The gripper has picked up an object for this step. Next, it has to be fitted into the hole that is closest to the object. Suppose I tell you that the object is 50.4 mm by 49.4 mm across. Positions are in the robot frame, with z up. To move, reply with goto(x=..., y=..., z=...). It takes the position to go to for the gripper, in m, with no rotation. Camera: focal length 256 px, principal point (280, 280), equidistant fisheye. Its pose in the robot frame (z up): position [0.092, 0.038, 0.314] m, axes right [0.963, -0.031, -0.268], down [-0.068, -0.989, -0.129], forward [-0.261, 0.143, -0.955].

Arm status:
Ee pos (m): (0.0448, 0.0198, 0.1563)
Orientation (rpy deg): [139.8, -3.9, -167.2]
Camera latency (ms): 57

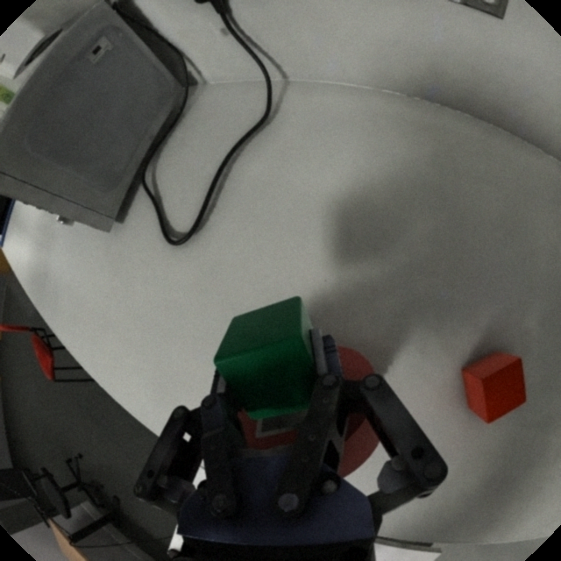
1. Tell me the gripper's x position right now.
0.0448
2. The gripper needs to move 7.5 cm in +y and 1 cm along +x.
goto(x=0.0548, y=0.0948, z=0.1563)
